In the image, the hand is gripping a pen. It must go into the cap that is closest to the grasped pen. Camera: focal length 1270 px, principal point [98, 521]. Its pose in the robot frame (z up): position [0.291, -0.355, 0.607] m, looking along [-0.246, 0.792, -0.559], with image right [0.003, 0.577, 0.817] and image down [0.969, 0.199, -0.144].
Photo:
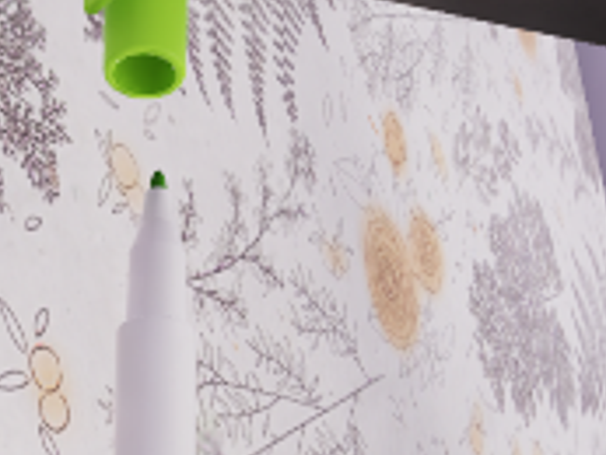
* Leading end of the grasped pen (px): [158, 170]
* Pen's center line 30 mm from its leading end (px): [155, 378]
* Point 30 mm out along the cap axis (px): [139, 276]
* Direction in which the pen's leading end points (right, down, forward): [0.03, -0.96, 0.28]
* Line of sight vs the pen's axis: 58 degrees
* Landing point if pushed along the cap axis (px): [160, 91]
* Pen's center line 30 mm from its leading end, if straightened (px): [154, 378]
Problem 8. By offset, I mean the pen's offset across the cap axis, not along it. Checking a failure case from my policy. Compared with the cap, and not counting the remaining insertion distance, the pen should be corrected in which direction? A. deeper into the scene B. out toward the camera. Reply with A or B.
B
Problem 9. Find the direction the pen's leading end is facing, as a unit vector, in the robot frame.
[-1.00, 0.05, 0.00]
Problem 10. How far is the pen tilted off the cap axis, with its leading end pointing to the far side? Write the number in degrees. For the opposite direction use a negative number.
0
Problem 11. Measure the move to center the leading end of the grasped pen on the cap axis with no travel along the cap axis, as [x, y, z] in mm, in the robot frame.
[-0.2, -4.2, 0.2]
